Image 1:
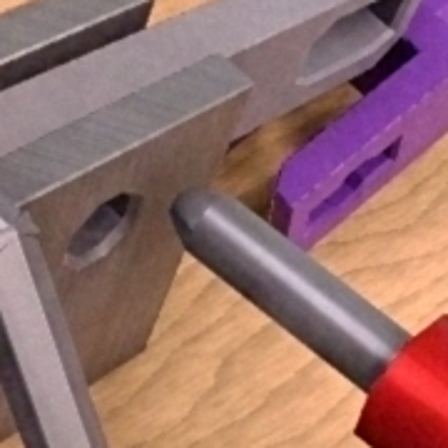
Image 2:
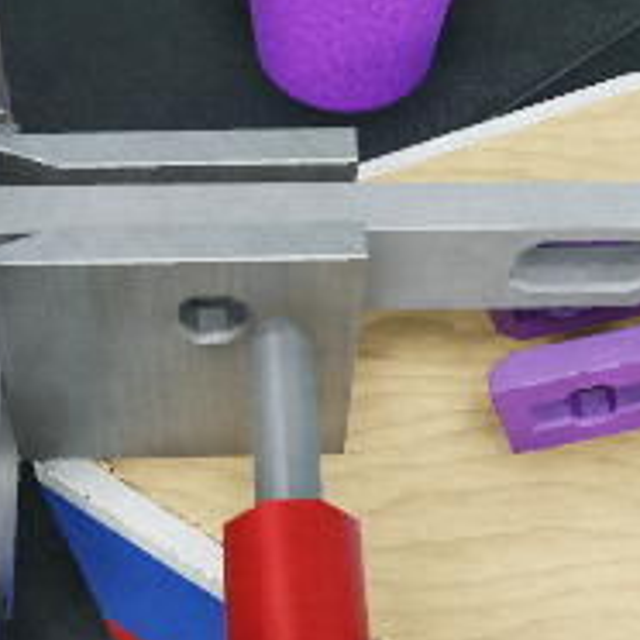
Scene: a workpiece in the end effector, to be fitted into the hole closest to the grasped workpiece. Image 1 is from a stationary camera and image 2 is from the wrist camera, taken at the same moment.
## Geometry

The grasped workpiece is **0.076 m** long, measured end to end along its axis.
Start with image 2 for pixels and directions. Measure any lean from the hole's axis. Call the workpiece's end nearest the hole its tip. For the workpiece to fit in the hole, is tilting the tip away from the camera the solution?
No
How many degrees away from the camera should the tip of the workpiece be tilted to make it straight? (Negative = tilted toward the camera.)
-7°
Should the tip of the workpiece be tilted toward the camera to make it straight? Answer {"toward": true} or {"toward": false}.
{"toward": true}
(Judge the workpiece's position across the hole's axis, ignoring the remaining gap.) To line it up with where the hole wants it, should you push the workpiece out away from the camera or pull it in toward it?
Push out
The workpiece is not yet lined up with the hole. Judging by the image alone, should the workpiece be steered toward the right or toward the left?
Toward the left
